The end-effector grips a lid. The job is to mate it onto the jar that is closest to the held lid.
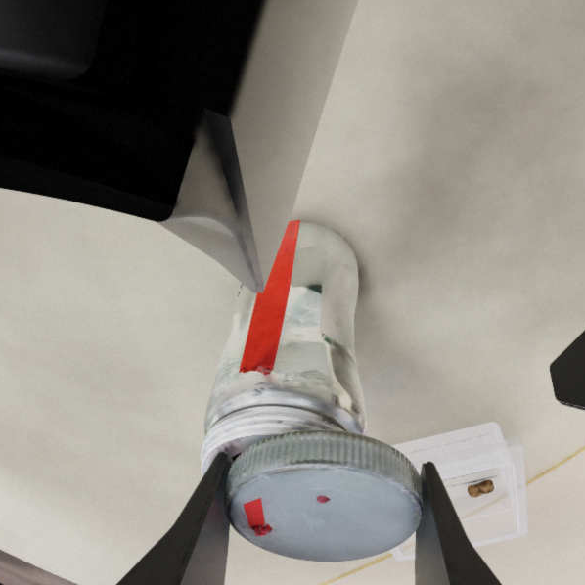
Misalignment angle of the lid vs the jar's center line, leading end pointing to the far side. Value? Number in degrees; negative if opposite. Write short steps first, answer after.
If it were straight, the lid would be seen about 58° from end-on
It's seen about 57° from end-on
Its back end leans 58 - 57 = 1° to the near side, so its leading end points to the far side
So: 1

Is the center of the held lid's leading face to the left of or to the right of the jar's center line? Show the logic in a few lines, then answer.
Leading end at (324, 489), jar at (278, 482)
Gap along the axis ≈ 3.4 mm
Pushed straight on, it lands at (324, 479)
Its miss has a component of 45.5 px right
Scale that way ≈ 3.58 px/mm
Offset = 45.5 / 3.58 = 12.7 mm
So: right

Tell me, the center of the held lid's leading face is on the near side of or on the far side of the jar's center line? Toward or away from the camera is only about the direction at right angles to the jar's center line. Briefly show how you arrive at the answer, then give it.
Leading end at (324, 489), jar at (278, 482)
Gap along the axis ≈ 3.4 mm
Pushed straight on, it lands at (324, 479)
Its miss has a component of 6.5 px to the near side
Scale that way ≈ 1.91 px/mm
Offset = 6.5 / 1.91 = 3.4 mm
So: near side
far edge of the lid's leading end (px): (318, 533)
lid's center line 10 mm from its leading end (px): (323, 521)
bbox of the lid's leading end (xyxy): [228, 427, 420, 534]
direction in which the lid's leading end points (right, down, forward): [0.03, -0.63, 0.77]
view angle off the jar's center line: 58 degrees
